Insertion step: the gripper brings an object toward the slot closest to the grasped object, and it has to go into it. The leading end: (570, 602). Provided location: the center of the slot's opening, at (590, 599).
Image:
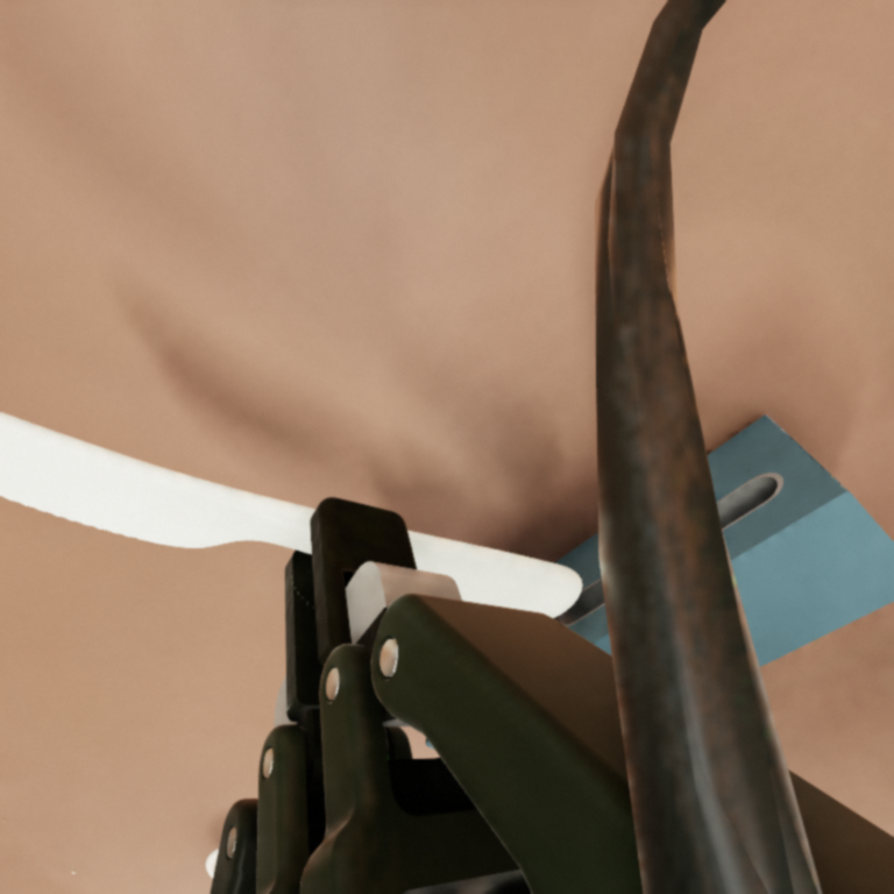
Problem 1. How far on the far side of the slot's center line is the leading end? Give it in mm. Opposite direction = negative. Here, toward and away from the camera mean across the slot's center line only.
-3.2
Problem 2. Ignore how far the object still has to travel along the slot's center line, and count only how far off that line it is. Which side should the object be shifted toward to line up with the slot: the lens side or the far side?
the far side
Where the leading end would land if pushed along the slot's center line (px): (587, 615)
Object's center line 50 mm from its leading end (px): (430, 563)
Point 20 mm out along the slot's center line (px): (547, 566)
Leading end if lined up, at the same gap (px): (573, 585)
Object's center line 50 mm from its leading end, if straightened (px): (448, 510)
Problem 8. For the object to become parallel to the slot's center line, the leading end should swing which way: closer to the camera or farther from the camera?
Closer
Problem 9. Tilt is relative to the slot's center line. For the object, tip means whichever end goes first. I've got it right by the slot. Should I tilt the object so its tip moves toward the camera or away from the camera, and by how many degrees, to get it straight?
Tip toward the camera, 7.7°
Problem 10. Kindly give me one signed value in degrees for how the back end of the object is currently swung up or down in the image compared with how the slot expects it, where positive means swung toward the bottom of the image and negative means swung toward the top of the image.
+15.7°
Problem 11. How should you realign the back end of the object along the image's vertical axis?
Tilt it up
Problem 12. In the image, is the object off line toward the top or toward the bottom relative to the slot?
Toward the bottom
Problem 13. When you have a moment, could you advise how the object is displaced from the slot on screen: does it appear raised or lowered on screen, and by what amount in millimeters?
Lowered, 4.5 mm
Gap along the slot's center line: 8.2 mm
